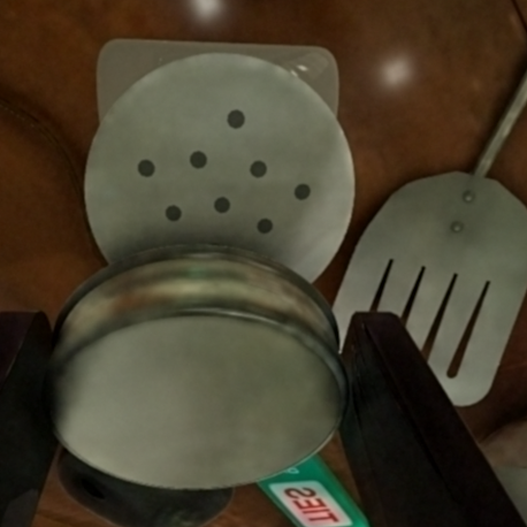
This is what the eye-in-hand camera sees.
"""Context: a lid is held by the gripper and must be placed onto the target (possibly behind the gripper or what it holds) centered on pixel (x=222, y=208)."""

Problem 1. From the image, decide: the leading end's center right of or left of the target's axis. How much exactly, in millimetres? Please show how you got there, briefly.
Leading end at (199, 360), target at (222, 208)
Gap along the axis ≈ 5.4 mm
Pushed straight on, it lands at (199, 341)
Its miss has a component of 24.6 px left
Scale that way ≈ 6.36 px/mm
Offset = 24.6 / 6.36 = 3.9 mm
Answer: left, 3.9 mm

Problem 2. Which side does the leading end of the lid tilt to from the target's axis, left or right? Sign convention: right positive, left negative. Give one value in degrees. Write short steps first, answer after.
Leading end at (199, 360)
10 mm back along its center line: (198, 413)
If it were straight, that would be at (198, 403)
The difference has a component of 0.2 px left
At about 7.08 px/mm, that's 0.2 / 7.08 = 0.0 mm
Its tail end leans asin(0.0 / 10) = 0° that way
Answer: 0

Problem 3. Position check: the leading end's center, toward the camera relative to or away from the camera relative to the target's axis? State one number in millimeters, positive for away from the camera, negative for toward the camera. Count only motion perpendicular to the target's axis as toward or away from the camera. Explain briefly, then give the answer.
Leading end at (199, 360), target at (222, 208)
Gap along the axis ≈ 5.4 mm
Pushed straight on, it lands at (199, 341)
Its miss has a component of 131.0 px away from the camera
Scale that way ≈ 5.68 px/mm
Offset = 131.0 / 5.68 = 23.1 mm
Answer: +23.1

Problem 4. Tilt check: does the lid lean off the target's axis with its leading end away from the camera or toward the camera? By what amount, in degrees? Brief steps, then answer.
If it were straight, the lid would be seen about 37° from end-on
It's seen about 48° from end-on
Its tail end leans 48 - 37 = 11° away from the camera, so its leading end points toward the camera
Answer: toward, 11°

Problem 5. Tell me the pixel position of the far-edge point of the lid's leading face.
(203, 437)

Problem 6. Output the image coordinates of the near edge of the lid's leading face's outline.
(193, 241)

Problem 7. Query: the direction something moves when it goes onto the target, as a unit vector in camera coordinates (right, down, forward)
[-0.06, -0.51, 0.86]

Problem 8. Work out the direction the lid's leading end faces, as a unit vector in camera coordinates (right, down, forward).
[-0.05, -0.66, 0.75]

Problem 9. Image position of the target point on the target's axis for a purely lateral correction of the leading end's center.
(223, 221)
